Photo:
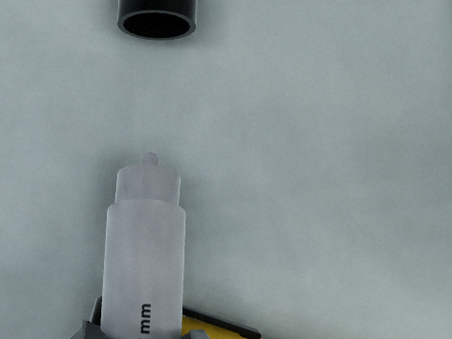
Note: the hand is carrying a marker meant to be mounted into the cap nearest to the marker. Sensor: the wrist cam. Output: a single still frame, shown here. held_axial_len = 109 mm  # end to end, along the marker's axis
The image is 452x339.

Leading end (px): (150, 152)
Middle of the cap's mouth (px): (156, 26)
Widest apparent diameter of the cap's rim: 67 px
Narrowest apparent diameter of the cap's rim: 26 px
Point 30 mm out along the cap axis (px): (149, 167)
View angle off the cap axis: 69°
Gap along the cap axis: 27.5 mm
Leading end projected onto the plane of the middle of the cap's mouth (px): (157, 20)
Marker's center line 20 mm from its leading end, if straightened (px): (145, 250)

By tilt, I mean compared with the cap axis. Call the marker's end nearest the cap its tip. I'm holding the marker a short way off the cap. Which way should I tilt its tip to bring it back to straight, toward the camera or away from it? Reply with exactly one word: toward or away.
toward

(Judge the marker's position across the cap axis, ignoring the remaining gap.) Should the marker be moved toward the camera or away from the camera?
away from the camera

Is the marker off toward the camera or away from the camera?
toward the camera
